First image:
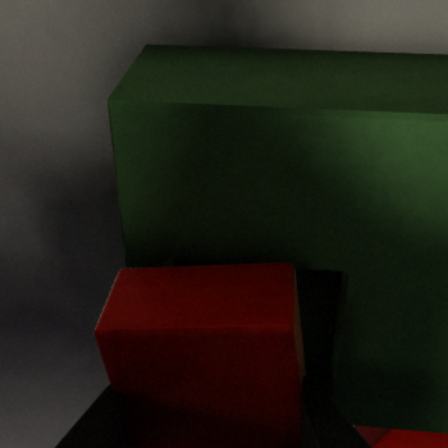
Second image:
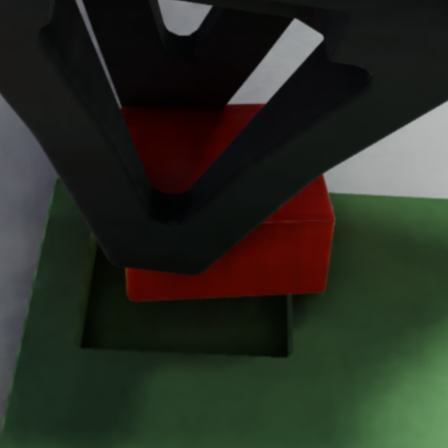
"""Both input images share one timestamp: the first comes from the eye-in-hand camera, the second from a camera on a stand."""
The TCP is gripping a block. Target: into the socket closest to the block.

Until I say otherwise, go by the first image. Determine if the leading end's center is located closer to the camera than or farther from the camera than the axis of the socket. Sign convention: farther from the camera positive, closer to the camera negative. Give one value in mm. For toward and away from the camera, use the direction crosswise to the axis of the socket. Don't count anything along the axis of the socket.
-4
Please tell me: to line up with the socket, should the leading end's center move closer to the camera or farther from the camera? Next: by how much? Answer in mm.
4 mm farther
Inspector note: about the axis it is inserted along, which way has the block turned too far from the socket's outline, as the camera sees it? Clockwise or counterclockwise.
counterclockwise
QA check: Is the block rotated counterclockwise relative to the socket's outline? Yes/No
Yes
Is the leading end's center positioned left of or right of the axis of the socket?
Left
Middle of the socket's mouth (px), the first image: x=252, y=333
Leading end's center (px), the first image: x=216, y=329
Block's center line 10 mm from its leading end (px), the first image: x=209, y=372
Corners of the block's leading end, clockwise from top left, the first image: x=116, y=266, x=294, y=259, x=307, y=386, x=151, y=387
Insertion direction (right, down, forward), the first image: [0.10, -0.50, 0.86]
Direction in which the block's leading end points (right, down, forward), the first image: [0.10, -0.50, 0.86]
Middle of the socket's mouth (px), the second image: x=188, y=276
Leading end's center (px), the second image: x=218, y=233
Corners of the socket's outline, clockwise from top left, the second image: x=95, y=204, x=290, y=214, x=293, y=357, x=71, y=347
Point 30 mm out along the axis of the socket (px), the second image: x=193, y=129
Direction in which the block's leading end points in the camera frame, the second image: [-0.06, 0.75, 0.66]
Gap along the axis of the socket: 4 mm
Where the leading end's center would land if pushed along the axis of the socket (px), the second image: x=217, y=251
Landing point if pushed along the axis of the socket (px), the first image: x=219, y=313
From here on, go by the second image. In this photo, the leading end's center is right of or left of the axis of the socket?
Right
